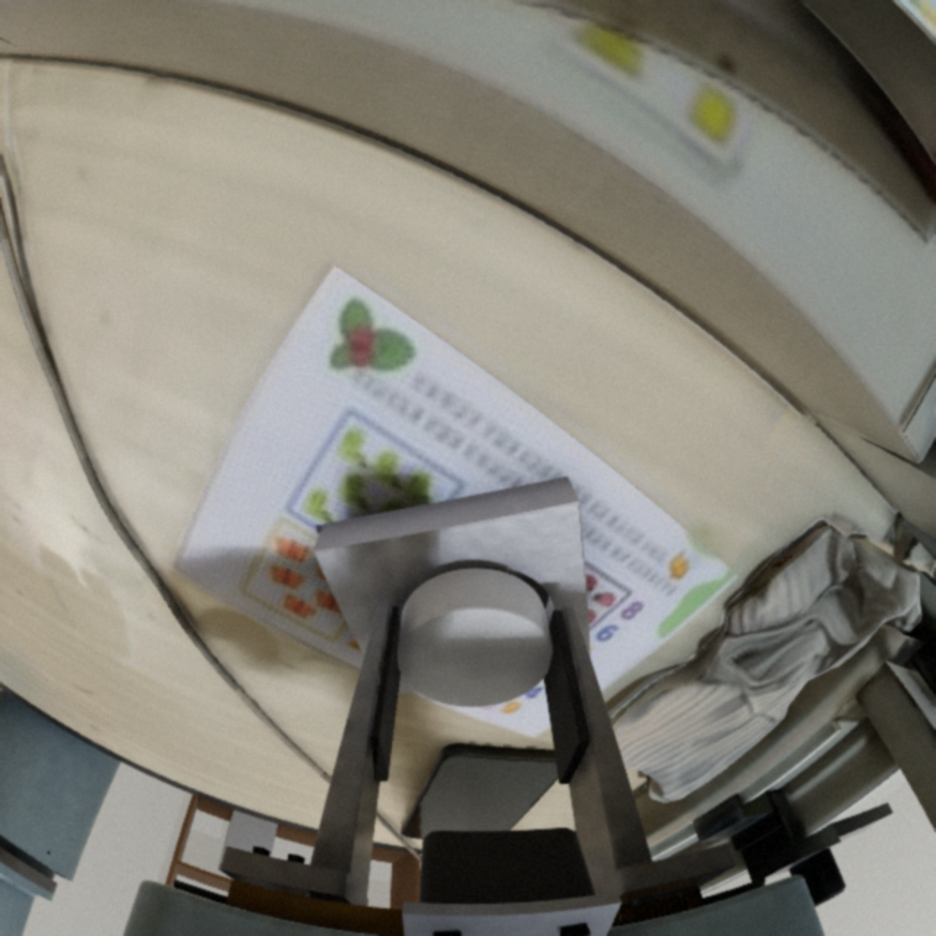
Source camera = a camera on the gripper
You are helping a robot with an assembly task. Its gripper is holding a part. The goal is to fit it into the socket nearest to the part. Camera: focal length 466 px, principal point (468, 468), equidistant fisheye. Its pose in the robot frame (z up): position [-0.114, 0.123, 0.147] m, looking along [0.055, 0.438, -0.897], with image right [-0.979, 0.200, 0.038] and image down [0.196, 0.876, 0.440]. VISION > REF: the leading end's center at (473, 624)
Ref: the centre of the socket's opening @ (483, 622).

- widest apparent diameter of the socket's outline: 143 px
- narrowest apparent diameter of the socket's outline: 100 px
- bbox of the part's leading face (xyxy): [401, 568, 544, 668]
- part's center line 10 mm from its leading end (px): (474, 643)
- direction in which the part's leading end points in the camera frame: [-0.02, -0.44, 0.90]
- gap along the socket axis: 5.4 mm
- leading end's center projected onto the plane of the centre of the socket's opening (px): (472, 613)
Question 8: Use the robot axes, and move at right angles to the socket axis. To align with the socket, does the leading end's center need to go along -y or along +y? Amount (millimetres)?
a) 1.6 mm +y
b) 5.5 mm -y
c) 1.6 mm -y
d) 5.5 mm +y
d
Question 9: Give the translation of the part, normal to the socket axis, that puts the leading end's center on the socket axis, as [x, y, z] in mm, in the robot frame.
[-2.8, 5.5, 0.0]
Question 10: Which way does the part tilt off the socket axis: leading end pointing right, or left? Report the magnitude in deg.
1° right
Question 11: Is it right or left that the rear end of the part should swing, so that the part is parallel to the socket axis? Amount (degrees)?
1° right
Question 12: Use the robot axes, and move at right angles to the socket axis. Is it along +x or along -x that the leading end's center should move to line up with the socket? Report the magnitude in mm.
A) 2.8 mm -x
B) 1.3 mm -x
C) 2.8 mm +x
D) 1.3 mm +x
A
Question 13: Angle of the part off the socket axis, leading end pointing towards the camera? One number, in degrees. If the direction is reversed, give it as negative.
0
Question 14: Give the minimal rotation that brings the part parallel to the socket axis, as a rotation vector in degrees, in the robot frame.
[0, -1, 0]
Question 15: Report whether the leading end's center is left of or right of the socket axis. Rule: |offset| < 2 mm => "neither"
left
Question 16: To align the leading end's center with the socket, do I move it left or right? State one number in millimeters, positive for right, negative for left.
+3.5
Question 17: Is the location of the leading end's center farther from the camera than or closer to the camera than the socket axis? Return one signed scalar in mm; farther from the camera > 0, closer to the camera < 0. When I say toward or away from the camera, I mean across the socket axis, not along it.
-5.1
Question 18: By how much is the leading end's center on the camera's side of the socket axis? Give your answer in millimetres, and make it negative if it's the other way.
+5.1
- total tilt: 1°
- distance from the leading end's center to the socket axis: 6.2 mm
